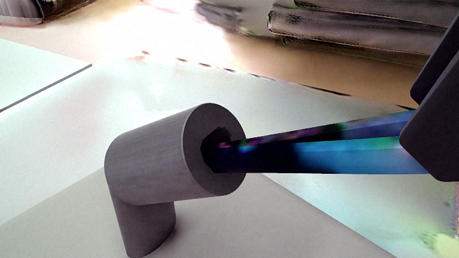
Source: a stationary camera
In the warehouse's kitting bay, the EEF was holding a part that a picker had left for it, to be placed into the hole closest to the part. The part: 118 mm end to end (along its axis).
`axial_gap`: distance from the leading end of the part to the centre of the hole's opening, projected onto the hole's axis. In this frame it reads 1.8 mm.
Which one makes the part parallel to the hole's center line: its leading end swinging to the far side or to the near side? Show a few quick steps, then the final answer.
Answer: If it were straight, the part would be seen about 46° from end-on
It's seen about 49° from end-on
Its tail end leans 49 - 46 = 3° to the far side, so its leading end points to the near side
Final answer: far side
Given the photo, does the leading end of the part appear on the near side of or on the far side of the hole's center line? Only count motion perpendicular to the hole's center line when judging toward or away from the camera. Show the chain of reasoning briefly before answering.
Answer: Leading end at [217, 158], hole at [218, 148]
Gap along the axis ≈ 1.8 mm
Pushed straight in, it lands at [213, 159]
Its miss has a component of 7.1 px to the near side
Scale that way ≈ 1.72 px/mm
Offset = 7.1 / 1.72 = 4.1 mm
Final answer: near side
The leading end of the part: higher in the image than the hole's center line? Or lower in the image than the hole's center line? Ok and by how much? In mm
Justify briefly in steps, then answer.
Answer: Leading end at [217, 158], hole at [218, 148]
Gap along the axis ≈ 1.8 mm
Pushed straight in, it lands at [213, 159]
Its miss has a component of 9.6 px toward the bottom of the picture
Scale that way ≈ 2.47 px/mm
Offset = 9.6 / 2.47 = 3.9 mm
Final answer: lower, 3.9 mm
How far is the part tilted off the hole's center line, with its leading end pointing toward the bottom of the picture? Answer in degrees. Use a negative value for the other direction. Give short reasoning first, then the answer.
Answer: Leading end at [217, 158]
50 mm back along its center line: [337, 146]
If it were straight, that would be at [332, 134]
The difference has a component of 14.1 px toward the bottom of the picture
At about 3.27 px/mm, that's 14.1 / 3.27 = 4.3 mm
Its tail end leans asin(4.3 / 50) = 5° that way, so its leading end points toward the top of the picture
Final answer: -5
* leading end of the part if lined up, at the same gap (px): [222, 147]
